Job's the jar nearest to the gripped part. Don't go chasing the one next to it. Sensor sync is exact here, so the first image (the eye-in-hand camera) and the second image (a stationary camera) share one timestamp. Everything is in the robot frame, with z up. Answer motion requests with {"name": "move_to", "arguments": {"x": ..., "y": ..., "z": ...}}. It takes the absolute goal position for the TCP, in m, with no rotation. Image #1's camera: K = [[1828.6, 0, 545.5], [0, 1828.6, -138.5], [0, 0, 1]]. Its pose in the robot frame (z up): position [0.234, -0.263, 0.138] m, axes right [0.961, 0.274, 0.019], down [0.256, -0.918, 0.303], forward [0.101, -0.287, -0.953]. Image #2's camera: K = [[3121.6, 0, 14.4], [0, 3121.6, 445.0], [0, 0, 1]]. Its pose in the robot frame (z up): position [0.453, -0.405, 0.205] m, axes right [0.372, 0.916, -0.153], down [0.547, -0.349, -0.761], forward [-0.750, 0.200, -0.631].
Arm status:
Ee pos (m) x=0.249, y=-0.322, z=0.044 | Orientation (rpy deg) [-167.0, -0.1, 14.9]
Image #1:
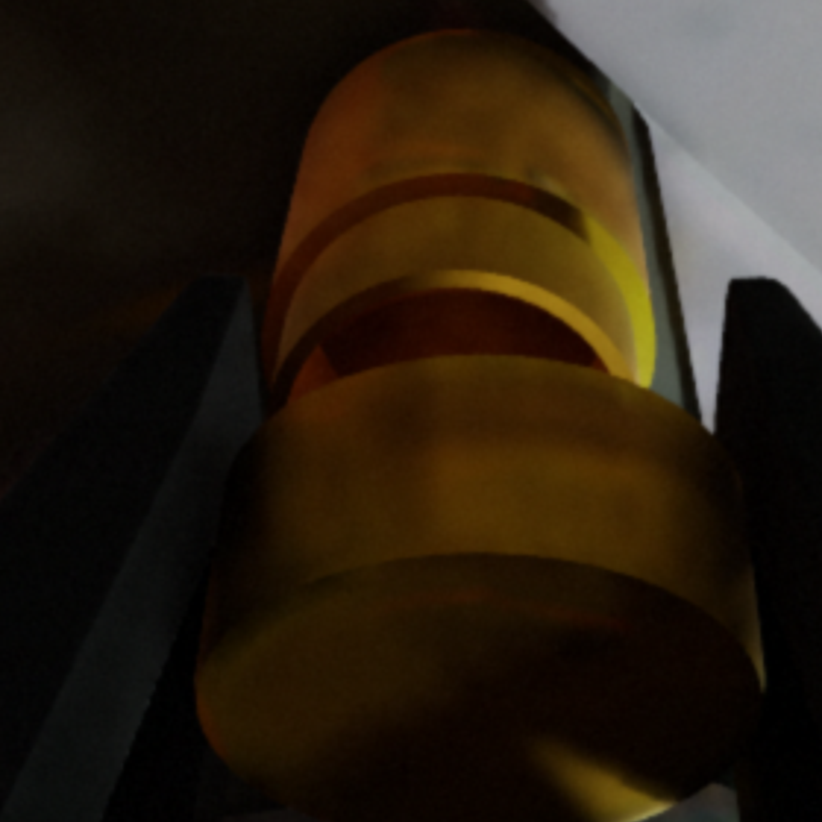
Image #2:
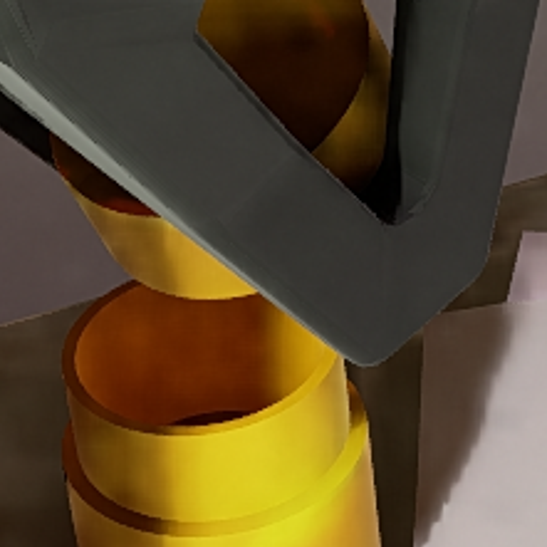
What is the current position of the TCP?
x=0.249, y=-0.322, z=0.044
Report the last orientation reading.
[-167.0, -0.1, 14.9]
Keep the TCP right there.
{"name": "move_to", "arguments": {"x": 0.249, "y": -0.322, "z": 0.044}}
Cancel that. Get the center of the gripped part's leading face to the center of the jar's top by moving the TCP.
{"name": "move_to", "arguments": {"x": 0.249, "y": -0.329, "z": 0.027}}
